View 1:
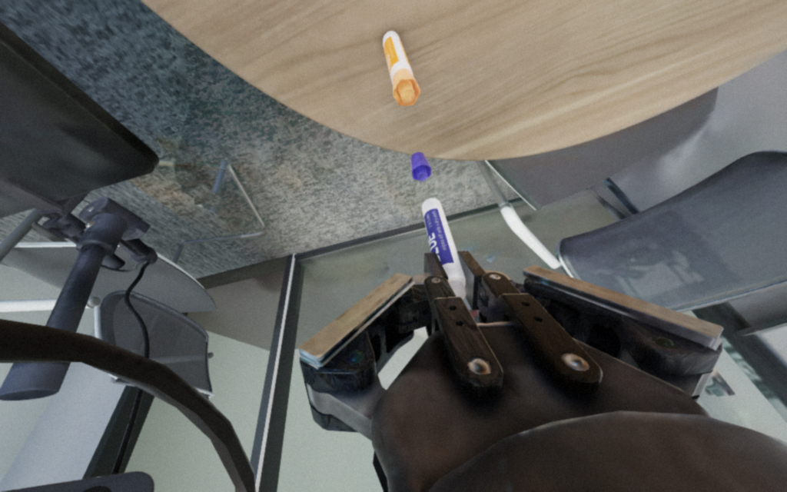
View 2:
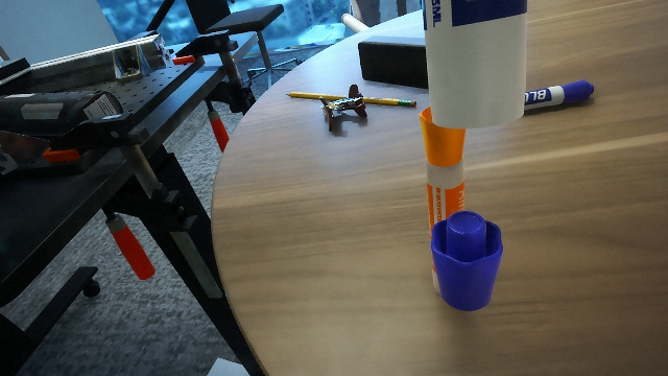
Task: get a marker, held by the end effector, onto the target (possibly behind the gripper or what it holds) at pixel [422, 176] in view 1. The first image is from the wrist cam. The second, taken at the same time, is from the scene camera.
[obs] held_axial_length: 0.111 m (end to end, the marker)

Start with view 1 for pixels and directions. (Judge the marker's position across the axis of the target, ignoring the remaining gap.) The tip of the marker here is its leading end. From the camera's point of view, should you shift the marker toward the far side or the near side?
The near side
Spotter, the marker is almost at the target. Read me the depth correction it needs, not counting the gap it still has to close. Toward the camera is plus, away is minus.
+6.0 mm
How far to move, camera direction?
6.0 mm toward the camera.
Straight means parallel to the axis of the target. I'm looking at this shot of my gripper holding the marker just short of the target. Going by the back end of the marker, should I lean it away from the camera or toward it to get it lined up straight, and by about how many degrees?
Away from the camera, 14°
